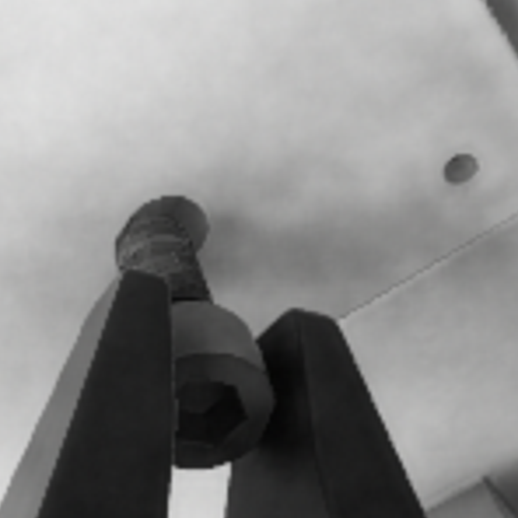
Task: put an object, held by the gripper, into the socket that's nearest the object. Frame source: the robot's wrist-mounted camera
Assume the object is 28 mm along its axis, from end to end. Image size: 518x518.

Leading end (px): [151, 245]
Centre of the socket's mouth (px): [167, 232]
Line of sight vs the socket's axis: 37°
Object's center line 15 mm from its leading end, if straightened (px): [179, 338]
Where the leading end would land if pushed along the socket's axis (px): [149, 237]

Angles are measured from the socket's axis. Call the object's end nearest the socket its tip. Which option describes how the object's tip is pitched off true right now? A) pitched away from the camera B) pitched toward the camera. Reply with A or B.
A
